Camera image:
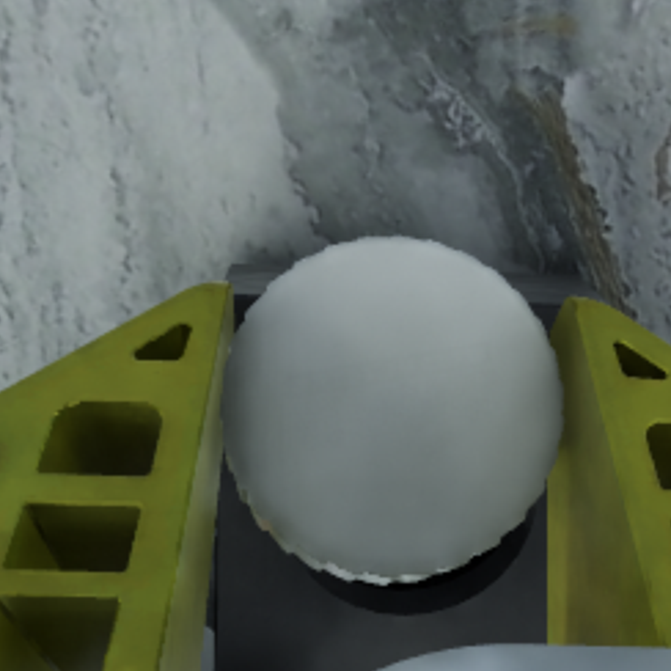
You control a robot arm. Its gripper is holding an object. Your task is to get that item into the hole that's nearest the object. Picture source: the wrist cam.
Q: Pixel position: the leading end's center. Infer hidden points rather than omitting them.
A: (385, 420)
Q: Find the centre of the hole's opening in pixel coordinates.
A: (410, 496)
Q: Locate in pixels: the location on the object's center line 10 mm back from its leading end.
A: (391, 406)
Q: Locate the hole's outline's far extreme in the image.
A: (428, 613)
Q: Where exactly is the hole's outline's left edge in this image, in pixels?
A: (280, 518)
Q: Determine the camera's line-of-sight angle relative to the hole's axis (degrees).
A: 22
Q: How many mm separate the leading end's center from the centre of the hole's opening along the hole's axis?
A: 32.8 mm
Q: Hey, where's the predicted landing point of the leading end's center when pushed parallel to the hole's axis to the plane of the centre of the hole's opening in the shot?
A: (375, 355)
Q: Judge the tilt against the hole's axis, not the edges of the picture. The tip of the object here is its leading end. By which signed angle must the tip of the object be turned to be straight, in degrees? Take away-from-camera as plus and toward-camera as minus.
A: -27°
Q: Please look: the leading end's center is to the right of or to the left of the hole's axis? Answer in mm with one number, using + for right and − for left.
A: -1.8
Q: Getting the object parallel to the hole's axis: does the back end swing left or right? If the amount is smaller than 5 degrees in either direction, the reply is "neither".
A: left
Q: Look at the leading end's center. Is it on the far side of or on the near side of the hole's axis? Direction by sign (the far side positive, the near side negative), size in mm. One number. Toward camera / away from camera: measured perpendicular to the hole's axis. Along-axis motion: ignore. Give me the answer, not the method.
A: -24.3
